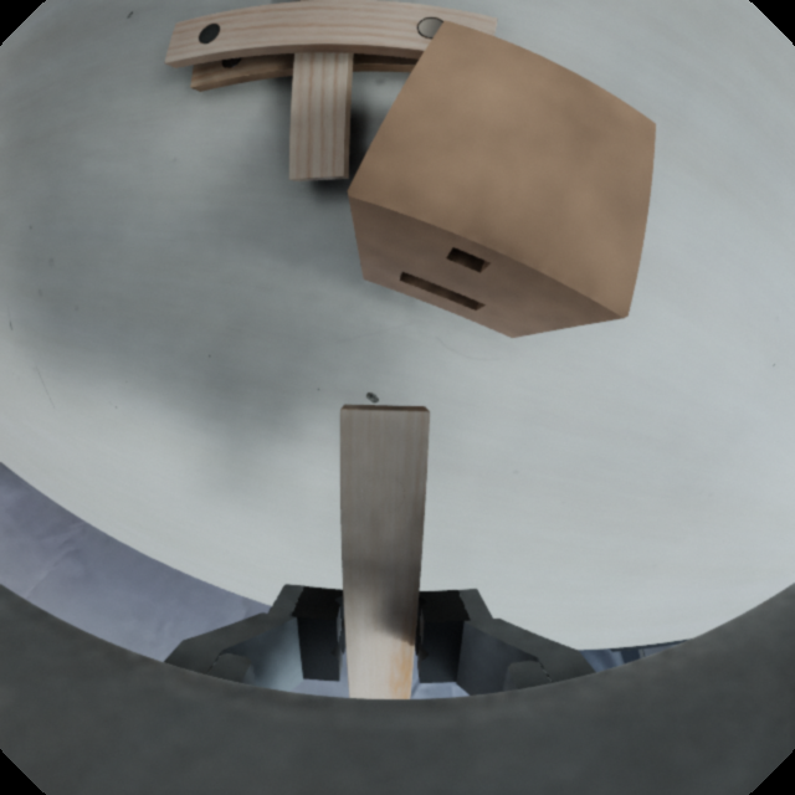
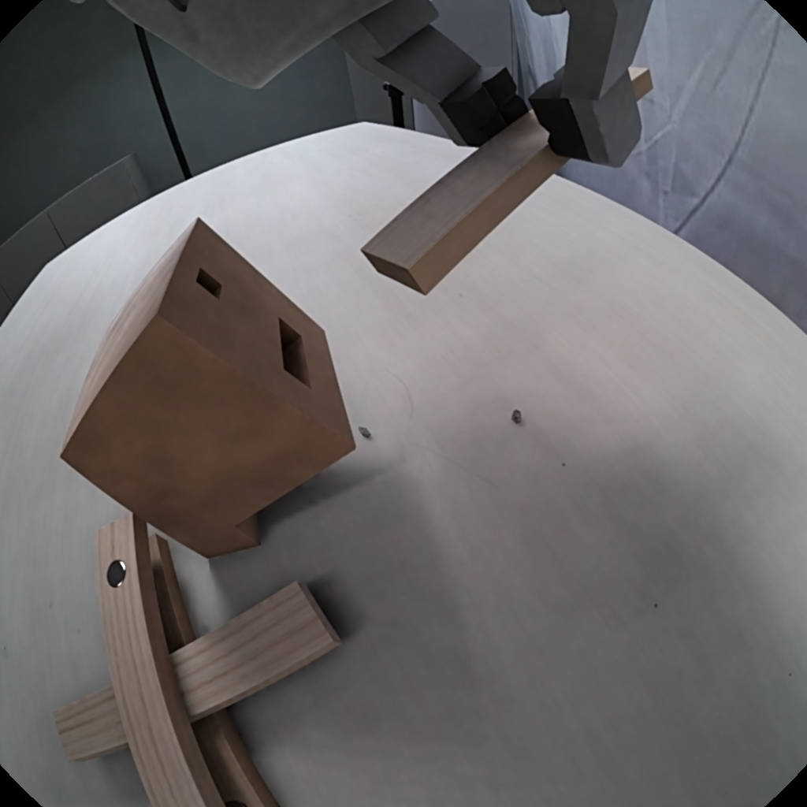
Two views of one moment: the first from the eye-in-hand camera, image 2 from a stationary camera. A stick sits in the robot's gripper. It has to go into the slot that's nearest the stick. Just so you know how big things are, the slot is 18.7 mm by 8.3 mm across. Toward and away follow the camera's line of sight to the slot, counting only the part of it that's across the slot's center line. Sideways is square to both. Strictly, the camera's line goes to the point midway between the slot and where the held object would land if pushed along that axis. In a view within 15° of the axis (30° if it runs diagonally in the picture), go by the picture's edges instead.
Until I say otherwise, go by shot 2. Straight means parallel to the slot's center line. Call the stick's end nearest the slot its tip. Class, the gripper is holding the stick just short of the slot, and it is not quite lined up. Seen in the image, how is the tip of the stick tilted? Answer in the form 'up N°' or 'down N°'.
down 9°

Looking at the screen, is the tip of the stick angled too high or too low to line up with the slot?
Too low

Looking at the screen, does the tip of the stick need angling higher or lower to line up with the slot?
Higher

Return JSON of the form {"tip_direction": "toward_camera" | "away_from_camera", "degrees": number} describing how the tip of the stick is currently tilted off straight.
{"tip_direction": "toward_camera", "degrees": 16}

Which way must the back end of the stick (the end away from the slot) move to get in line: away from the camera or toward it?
Toward it

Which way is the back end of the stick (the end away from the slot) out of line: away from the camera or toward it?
Away from the camera

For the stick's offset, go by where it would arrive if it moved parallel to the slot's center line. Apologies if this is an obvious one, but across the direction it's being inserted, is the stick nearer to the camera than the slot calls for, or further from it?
nearer

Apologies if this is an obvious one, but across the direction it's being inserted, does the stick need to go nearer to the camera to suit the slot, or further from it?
further

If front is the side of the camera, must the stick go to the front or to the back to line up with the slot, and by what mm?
To the back, 3.8 mm.
